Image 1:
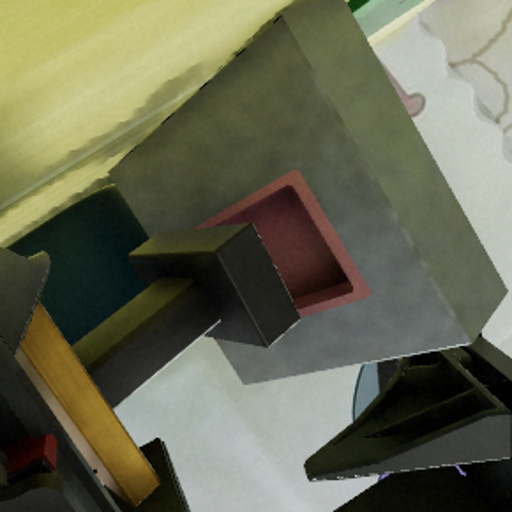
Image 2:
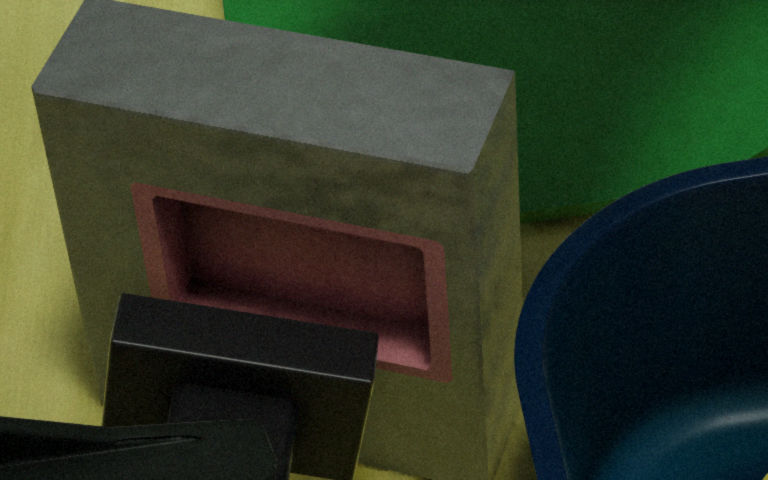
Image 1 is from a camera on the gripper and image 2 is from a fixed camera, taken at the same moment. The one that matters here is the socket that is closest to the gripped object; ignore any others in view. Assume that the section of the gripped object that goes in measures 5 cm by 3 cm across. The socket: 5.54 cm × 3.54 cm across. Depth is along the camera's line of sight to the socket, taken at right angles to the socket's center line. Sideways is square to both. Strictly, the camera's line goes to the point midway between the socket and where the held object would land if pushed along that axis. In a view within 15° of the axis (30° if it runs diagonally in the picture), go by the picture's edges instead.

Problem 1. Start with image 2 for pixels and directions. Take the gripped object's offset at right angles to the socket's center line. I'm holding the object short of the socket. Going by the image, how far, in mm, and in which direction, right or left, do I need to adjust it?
2 mm, right

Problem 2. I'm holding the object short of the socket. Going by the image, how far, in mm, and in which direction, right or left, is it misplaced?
2 mm, left

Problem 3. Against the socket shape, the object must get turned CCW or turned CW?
CCW

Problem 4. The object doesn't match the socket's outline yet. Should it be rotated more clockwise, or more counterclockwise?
It should be rotated more counterclockwise.

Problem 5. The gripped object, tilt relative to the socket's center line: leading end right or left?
left

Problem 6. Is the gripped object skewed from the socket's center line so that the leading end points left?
yes

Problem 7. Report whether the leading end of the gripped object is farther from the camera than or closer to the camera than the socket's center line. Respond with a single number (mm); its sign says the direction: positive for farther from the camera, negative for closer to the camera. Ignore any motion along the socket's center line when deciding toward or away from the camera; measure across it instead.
+8

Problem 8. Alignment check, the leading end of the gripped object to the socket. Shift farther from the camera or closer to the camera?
closer

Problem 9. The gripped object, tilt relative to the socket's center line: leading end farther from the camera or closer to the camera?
farther

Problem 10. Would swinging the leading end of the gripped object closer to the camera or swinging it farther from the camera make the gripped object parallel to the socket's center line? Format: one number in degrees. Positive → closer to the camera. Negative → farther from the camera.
+8
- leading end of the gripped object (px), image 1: (224, 270)
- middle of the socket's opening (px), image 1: (255, 266)
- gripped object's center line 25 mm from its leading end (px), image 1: (161, 321)
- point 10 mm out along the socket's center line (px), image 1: (237, 282)
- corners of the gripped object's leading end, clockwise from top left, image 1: (158, 231), (254, 220), (304, 318), (201, 307)
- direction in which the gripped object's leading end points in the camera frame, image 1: [0.75, -0.59, 0.30]
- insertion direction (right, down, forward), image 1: [0.67, -0.52, 0.53]
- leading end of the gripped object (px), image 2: (242, 362)
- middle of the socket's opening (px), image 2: (293, 284)
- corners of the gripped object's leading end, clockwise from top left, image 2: (120, 288), (380, 329), (359, 432), (110, 393)
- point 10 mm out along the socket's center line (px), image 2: (275, 320)
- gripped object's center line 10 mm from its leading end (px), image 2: (236, 400)
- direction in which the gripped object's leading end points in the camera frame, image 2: [0.08, -0.69, 0.72]
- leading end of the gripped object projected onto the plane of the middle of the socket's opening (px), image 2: (272, 300)
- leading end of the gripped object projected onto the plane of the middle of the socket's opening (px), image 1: (256, 244)

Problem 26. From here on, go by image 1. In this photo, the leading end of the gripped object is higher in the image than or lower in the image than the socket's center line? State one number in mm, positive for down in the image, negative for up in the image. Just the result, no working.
-5

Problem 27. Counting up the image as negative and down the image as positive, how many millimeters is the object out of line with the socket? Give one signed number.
-5 mm
